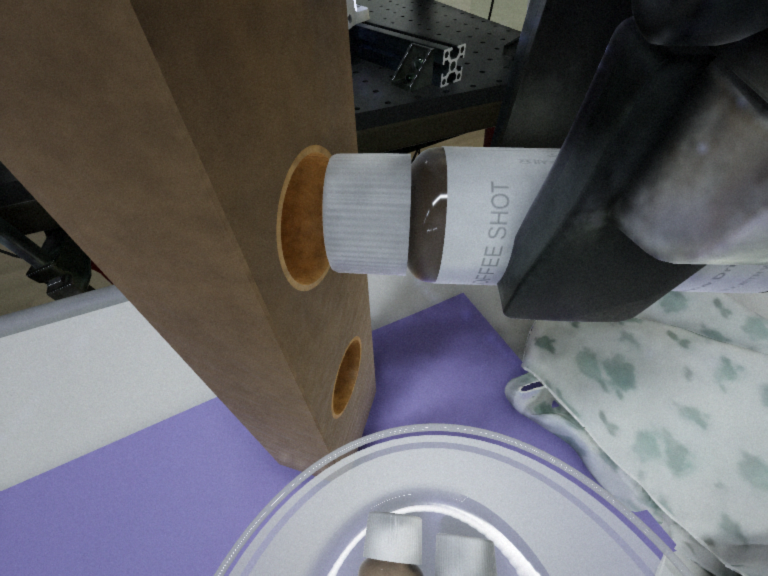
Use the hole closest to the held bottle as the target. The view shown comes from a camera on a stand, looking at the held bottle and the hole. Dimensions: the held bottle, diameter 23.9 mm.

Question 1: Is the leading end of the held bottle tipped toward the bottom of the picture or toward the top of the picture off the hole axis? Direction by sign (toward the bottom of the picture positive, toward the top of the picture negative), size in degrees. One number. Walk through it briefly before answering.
Leading end at (334, 215)
30 mm back along its center line: (498, 219)
If it were straight, that would be at (502, 240)
The difference has a component of 22.0 px toward the top of the picture
At about 5.93 px/mm, that's 22.0 / 5.93 = 3.7 mm
Its back end leans asin(3.7 / 30) = 7° that way, so its leading end points toward the bottom of the picture
Final answer: 7
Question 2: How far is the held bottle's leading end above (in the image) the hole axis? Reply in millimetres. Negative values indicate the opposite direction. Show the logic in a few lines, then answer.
Leading end at (334, 215), hole at (316, 221)
Gap along the axis ≈ 4.1 mm
Pushed straight in, it lands at (313, 212)
Its miss has a component of 9.1 px toward the top of the picture
Scale that way ≈ 5.36 px/mm
Offset = 9.1 / 5.36 = 1.7 mm
Final answer: 1.7
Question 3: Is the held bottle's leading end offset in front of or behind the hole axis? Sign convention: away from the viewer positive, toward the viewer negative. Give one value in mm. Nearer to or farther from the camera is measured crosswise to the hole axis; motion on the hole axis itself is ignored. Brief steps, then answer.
Leading end at (334, 215), hole at (316, 221)
Gap along the axis ≈ 4.1 mm
Pushed straight in, it lands at (313, 212)
Its miss has a component of 3.6 px toward the viewer
Scale that way ≈ 2.35 px/mm
Offset = 3.6 / 2.35 = 1.5 mm
Final answer: -1.5
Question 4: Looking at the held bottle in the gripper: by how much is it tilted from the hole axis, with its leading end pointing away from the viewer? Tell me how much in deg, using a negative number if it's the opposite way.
-11
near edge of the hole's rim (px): (281, 217)
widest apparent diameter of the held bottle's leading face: 119 px
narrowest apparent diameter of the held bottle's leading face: 22 px
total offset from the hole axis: 2.3 mm
